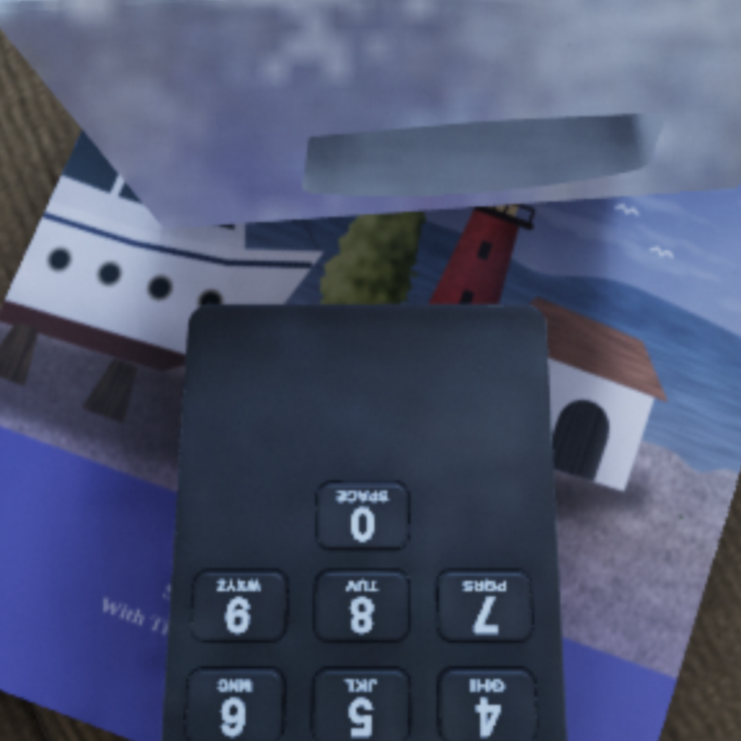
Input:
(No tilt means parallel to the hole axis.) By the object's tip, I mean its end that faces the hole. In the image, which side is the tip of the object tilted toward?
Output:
Right

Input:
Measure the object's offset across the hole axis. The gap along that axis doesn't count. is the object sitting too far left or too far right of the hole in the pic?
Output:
too far left

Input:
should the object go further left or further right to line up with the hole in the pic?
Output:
further right

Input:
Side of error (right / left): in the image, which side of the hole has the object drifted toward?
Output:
Left

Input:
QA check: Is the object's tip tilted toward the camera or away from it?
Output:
The tip is tilted 6° toward the camera.

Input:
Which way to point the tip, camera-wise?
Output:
Away from the camera.

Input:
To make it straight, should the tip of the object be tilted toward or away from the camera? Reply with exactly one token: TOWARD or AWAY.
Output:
AWAY

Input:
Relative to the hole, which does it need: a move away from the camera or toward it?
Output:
toward
